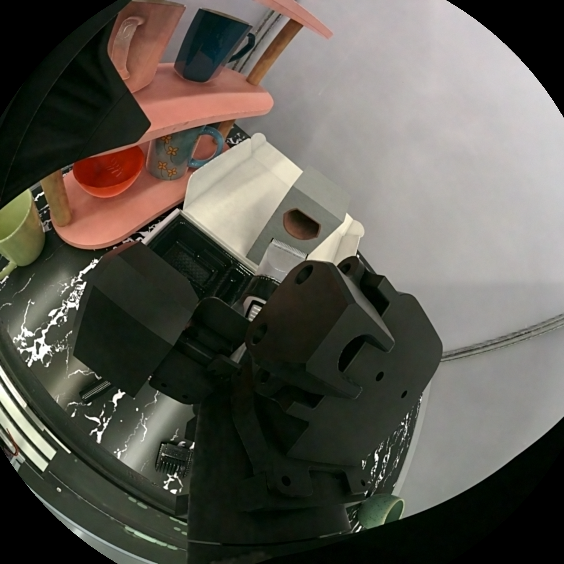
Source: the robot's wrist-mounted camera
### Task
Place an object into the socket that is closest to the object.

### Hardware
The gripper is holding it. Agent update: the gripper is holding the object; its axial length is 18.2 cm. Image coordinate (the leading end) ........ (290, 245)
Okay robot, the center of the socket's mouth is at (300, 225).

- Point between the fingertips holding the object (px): (252, 317)
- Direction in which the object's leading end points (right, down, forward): [0.36, -0.77, 0.53]
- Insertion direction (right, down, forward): [0.35, -0.73, 0.58]
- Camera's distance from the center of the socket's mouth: 25.7 cm
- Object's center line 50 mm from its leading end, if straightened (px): (272, 280)
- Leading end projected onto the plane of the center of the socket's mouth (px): (299, 228)
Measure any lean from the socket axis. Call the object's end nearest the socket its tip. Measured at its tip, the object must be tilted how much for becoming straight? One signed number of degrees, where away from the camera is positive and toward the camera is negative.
+3°
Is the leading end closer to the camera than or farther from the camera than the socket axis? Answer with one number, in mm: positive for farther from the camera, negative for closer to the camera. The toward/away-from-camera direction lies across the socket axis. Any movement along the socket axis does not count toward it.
5
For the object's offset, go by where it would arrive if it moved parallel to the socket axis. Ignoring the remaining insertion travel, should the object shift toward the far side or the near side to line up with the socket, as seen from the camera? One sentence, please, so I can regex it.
It should shift toward the near side.
